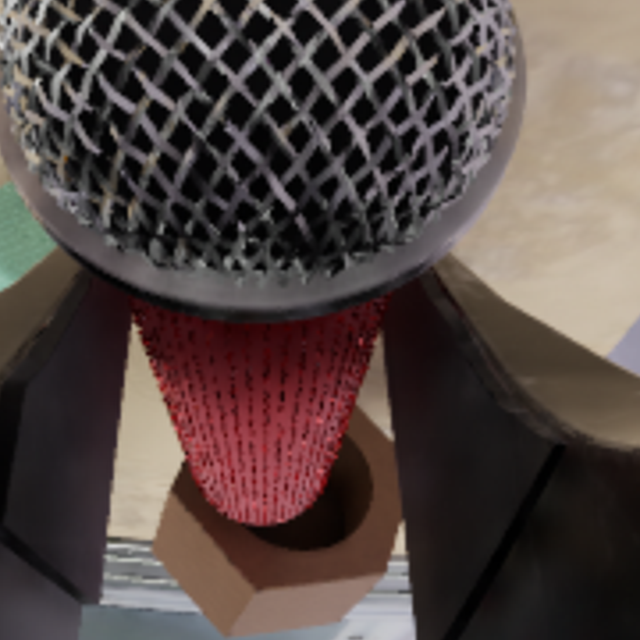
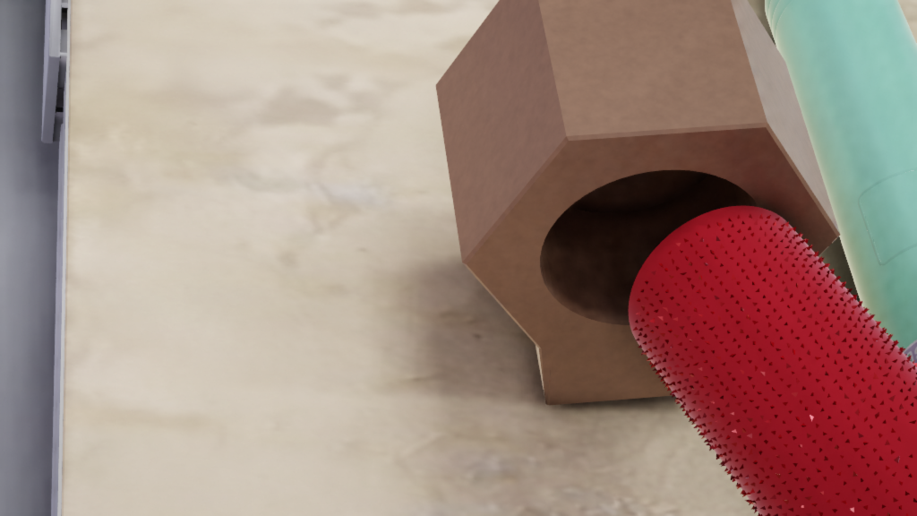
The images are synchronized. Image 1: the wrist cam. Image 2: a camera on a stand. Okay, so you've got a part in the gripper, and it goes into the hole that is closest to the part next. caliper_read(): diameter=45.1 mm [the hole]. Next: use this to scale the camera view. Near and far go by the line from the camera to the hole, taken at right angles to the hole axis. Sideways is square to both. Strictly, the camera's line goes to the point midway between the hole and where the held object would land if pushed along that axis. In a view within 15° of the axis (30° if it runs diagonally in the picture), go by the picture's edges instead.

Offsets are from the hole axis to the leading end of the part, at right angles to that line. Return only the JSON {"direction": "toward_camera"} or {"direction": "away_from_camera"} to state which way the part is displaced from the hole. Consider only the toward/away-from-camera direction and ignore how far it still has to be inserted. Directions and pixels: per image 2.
{"direction": "away_from_camera"}
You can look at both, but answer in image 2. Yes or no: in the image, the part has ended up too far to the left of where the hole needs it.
No
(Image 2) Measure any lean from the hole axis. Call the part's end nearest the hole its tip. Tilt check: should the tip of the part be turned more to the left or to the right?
right
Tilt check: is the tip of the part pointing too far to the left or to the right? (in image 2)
left
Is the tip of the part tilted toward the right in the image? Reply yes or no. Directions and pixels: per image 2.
no
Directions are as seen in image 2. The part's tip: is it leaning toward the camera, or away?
away
